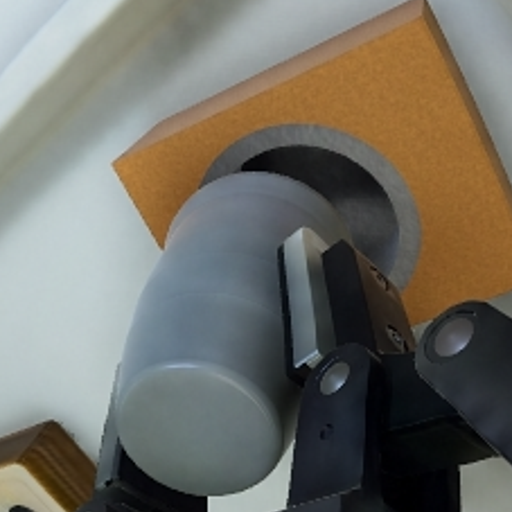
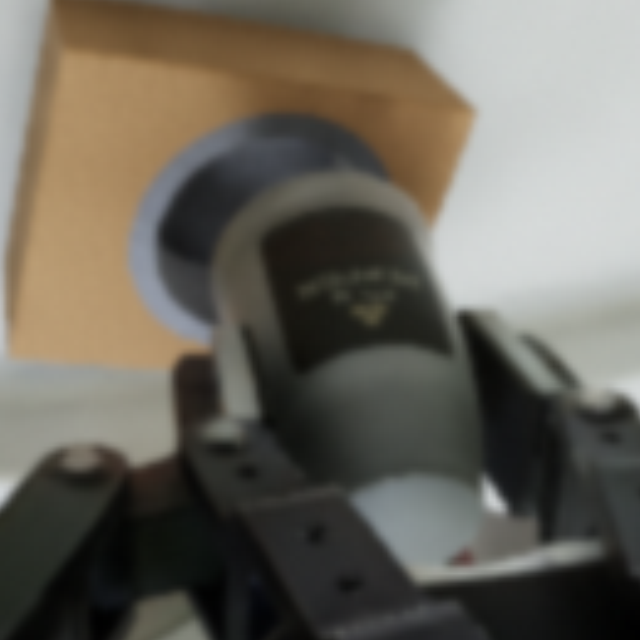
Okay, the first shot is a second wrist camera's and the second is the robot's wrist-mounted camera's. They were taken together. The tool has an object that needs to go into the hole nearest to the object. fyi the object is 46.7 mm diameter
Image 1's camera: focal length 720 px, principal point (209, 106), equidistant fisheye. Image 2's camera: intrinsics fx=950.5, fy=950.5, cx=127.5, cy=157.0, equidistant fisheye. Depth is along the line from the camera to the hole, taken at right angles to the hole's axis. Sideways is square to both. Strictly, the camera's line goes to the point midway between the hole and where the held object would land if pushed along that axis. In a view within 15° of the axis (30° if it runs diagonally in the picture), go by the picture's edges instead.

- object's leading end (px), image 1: (259, 261)
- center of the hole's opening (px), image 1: (304, 234)
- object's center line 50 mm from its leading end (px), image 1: (220, 369)
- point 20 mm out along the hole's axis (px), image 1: (288, 274)
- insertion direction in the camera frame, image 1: [0.29, -0.29, 0.91]
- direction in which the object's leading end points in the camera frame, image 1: [0.20, -0.19, 0.96]
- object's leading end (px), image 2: (322, 267)
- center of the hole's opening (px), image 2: (266, 240)
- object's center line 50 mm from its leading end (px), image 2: (371, 441)
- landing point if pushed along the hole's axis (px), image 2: (311, 246)
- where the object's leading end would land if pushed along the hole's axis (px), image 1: (267, 246)
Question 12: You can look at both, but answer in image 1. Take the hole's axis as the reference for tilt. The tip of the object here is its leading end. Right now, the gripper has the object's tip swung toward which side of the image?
Left
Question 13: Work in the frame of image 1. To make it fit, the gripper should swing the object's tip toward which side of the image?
Right
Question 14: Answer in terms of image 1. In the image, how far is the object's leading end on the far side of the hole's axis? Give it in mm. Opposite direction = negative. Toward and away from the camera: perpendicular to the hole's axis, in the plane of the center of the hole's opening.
7.5
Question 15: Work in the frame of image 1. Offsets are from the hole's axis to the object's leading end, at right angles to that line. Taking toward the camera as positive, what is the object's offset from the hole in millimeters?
-7.5 mm
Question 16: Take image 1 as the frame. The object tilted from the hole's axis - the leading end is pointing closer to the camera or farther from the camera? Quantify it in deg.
farther, 7.4 degrees
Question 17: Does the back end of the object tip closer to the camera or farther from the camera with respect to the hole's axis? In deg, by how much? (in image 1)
closer, 7.4 degrees
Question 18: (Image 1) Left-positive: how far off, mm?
7.4 mm
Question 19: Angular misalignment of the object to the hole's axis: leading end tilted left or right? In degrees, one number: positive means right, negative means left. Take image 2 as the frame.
7.5
